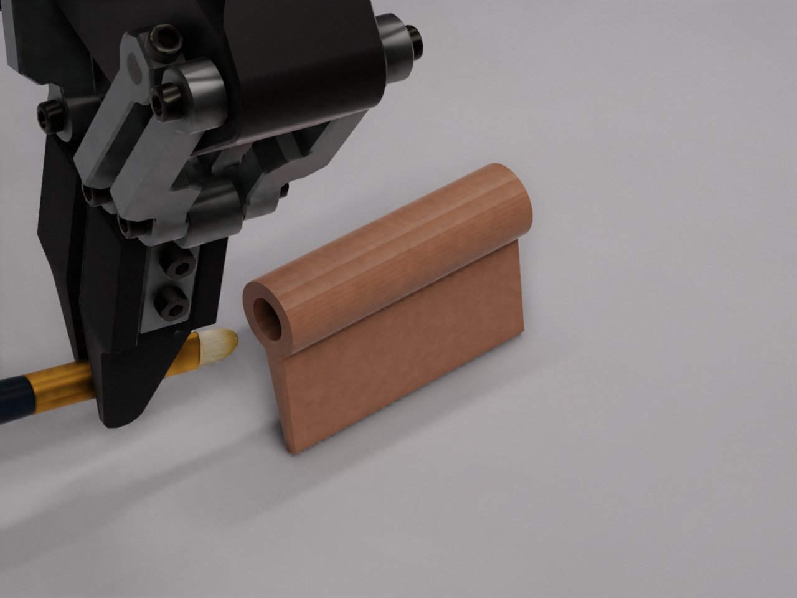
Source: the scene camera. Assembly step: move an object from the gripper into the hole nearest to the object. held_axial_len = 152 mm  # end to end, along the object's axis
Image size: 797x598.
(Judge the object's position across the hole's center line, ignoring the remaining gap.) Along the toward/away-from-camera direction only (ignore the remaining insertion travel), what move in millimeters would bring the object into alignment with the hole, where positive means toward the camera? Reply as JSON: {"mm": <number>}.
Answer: {"mm": 9}
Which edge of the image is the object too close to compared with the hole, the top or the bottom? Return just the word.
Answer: bottom
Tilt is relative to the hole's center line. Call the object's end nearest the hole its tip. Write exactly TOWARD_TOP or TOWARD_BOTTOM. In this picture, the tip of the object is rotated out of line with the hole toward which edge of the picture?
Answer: TOWARD_BOTTOM
